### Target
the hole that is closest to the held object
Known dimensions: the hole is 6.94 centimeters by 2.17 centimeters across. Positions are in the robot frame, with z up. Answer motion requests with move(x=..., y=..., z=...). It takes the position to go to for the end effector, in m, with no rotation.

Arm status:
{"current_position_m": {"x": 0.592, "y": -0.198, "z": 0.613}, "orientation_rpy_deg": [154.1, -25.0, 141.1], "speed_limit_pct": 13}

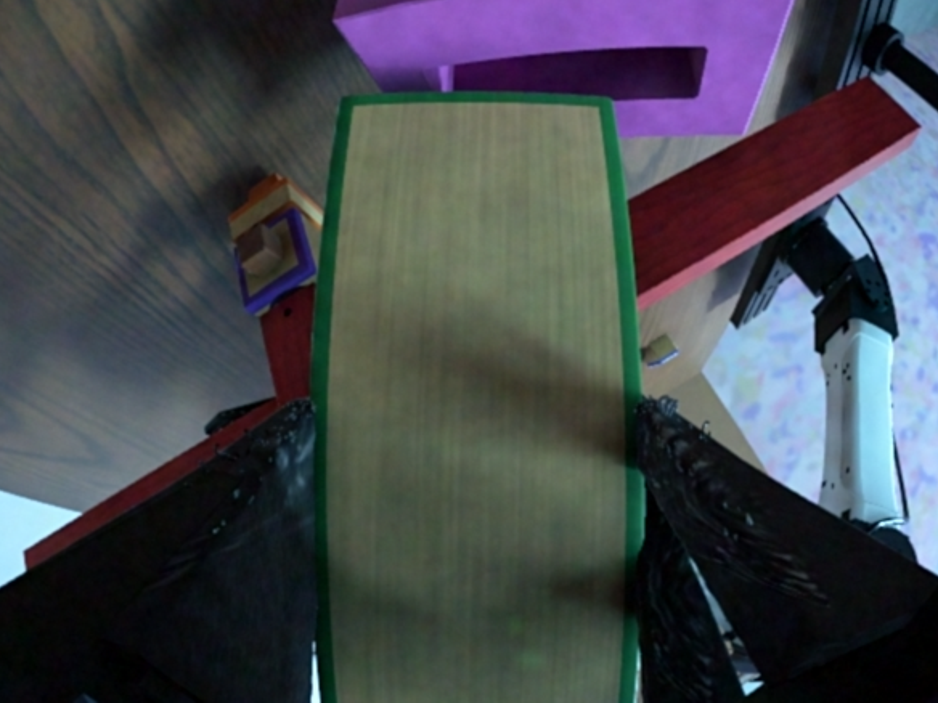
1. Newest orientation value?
[154.1, -25.0, 141.1]
